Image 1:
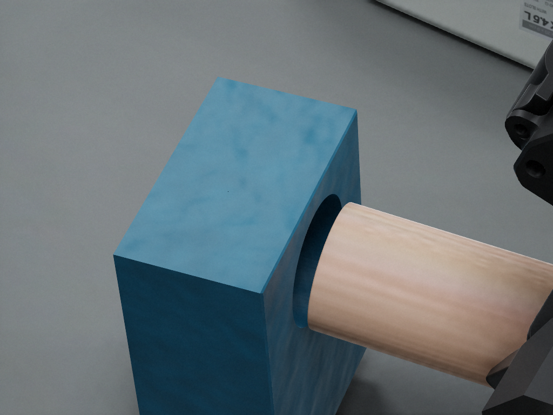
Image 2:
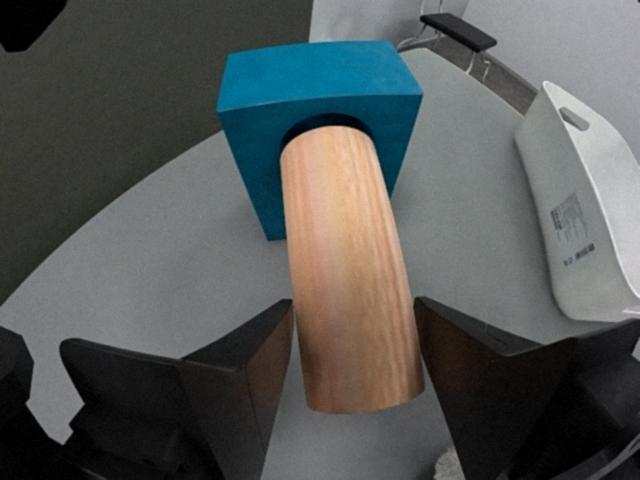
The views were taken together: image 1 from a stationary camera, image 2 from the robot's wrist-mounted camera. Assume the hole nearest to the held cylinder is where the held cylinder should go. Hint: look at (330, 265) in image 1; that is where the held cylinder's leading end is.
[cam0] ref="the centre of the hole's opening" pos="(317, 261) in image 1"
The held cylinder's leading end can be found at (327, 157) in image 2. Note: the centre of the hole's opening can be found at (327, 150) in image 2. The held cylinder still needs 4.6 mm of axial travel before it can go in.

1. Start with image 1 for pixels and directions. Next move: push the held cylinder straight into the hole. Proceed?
No. Swing the held cylinder's back end 3° up in the image and 4° toward the camera, pivoting on its leading end. Then guide it straight in.
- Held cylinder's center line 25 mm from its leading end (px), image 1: (403, 288)
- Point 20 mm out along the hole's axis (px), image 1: (375, 275)
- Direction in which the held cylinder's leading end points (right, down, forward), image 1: [-0.93, -0.29, 0.22]
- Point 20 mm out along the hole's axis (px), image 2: (333, 183)
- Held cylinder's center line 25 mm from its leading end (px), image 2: (336, 205)
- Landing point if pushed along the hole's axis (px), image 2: (326, 150)
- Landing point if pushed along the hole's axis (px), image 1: (317, 262)
